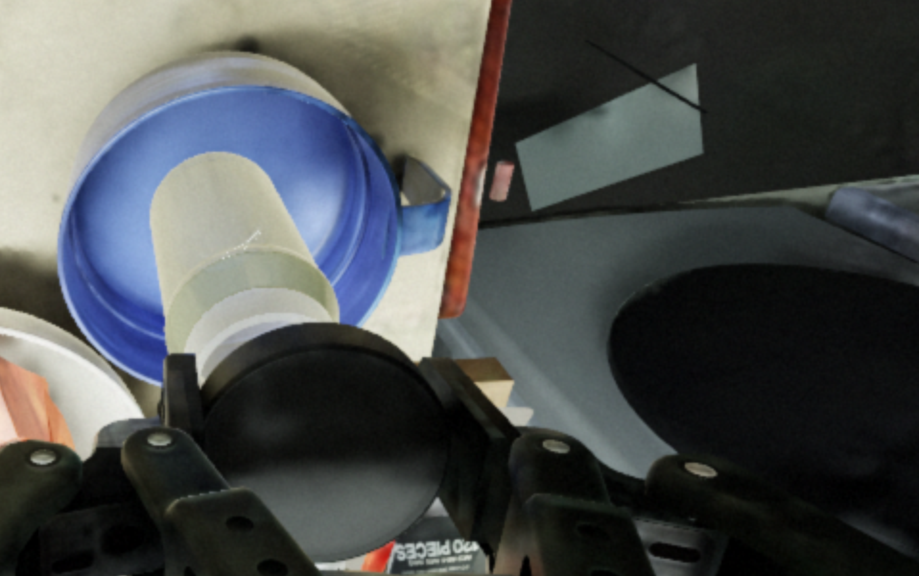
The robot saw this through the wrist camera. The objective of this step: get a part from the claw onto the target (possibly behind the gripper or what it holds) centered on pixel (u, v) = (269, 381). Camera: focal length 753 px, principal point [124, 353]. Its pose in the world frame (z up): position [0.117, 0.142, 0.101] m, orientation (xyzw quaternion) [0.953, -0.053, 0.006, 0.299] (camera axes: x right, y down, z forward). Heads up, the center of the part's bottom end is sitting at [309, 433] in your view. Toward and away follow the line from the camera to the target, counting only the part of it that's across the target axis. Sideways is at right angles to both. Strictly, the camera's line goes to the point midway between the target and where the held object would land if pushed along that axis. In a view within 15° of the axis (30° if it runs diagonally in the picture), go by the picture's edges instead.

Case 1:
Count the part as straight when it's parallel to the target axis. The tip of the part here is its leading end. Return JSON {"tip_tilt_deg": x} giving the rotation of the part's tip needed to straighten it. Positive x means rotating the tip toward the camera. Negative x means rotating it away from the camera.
{"tip_tilt_deg": 11.3}
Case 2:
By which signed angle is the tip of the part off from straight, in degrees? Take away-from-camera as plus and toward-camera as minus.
+11.3°
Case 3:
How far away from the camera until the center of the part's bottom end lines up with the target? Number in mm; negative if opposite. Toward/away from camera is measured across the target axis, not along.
10.4
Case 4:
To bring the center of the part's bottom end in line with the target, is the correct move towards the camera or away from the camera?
Away
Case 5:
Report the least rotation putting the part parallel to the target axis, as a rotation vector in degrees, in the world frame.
[11, 4, 0]
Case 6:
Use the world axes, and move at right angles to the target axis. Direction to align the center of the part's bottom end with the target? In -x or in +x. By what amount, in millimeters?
-x, 1.5 mm
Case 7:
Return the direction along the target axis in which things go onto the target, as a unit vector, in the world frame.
[0.00, 0.00, -1.00]
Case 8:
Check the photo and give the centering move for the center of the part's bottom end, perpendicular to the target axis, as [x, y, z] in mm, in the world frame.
[-1.5, -11.2, 0.0]
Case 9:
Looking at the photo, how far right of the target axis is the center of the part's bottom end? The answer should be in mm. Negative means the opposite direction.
4.5
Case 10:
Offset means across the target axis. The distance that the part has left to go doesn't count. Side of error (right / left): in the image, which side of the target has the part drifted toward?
Right
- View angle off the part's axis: 32.2°
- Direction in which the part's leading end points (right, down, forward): [0.05, -0.41, 0.91]
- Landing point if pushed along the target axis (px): [275, 343]
